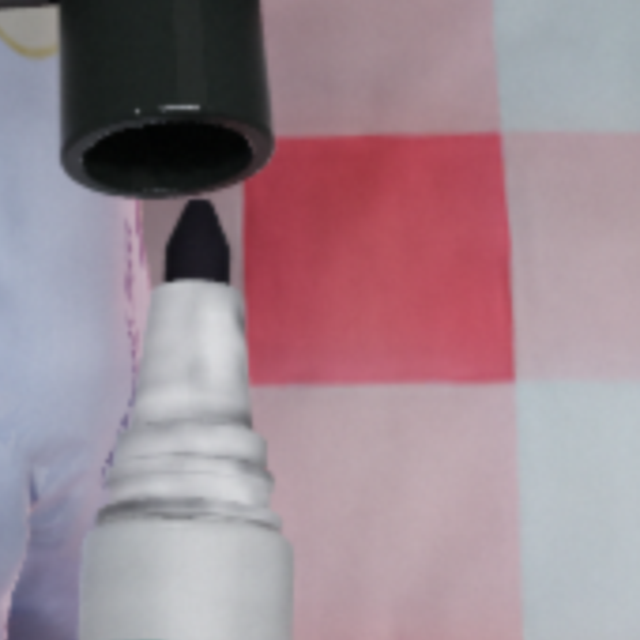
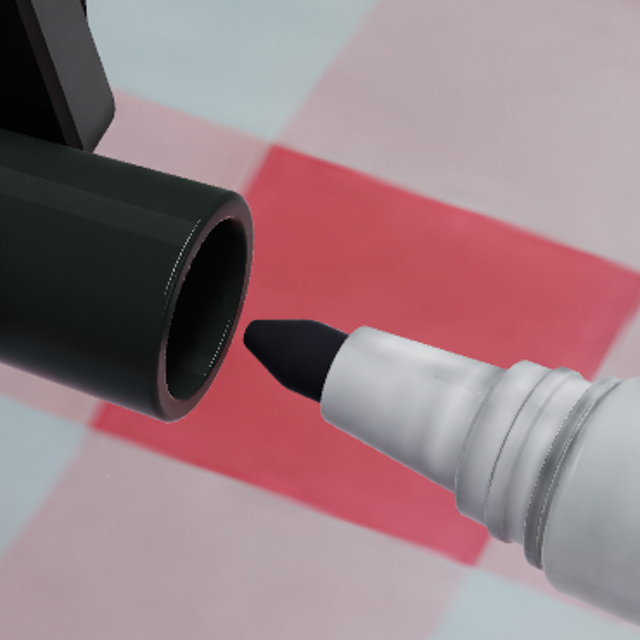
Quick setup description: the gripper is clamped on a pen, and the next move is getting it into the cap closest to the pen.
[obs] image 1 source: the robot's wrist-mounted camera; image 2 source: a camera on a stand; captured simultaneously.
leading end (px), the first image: [199, 200]
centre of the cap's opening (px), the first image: [167, 158]
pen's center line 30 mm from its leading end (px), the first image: [187, 583]
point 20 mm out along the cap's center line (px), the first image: [182, 411]
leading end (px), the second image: [247, 331]
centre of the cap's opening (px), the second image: [205, 308]
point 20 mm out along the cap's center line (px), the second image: [477, 394]
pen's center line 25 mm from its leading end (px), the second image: [571, 470]
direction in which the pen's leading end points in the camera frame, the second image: [-0.87, -0.36, 0.34]
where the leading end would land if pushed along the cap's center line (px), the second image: [223, 323]
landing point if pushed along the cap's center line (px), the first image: [198, 178]
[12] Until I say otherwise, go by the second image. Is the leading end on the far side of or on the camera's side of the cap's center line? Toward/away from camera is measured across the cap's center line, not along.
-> far side
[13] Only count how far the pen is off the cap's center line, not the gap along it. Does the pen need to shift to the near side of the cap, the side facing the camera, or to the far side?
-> near
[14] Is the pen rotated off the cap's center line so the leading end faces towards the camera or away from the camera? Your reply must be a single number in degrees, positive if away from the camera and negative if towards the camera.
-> +1
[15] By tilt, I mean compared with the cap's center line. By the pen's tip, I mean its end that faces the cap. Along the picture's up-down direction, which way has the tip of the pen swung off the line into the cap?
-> Upward
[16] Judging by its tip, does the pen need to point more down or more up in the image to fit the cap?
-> down
